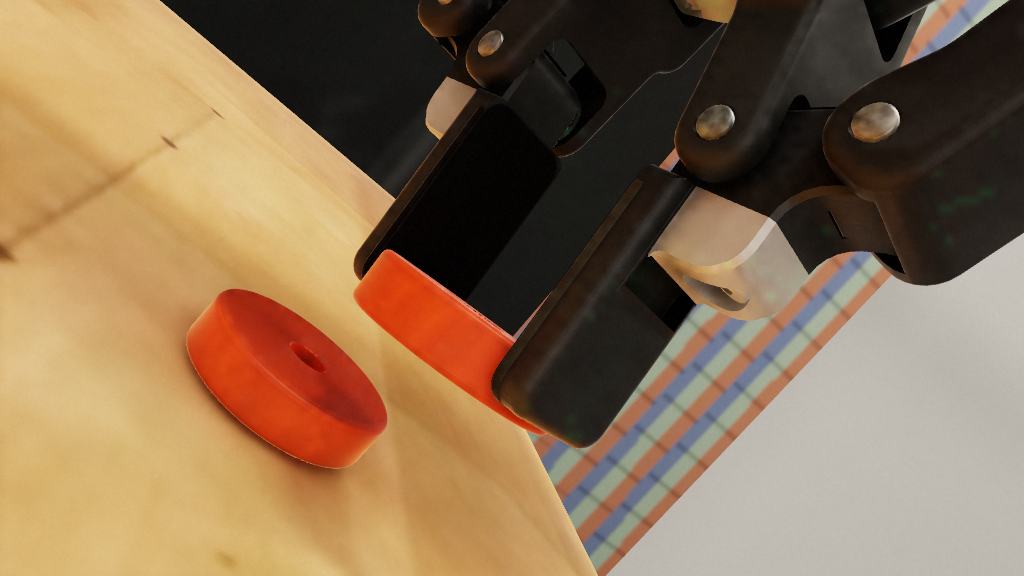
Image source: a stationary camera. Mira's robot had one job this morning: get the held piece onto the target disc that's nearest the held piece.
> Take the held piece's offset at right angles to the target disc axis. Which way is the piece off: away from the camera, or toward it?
toward
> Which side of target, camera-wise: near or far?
Near.
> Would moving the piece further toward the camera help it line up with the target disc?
No
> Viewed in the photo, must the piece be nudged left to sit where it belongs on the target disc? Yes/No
Yes
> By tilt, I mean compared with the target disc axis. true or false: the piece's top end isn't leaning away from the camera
false
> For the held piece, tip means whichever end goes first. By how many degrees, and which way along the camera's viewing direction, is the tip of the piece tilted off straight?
7° toward the camera
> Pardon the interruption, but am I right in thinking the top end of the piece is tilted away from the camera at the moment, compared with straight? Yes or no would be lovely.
Yes
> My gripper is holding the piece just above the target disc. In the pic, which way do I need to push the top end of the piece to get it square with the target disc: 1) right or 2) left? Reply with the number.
1
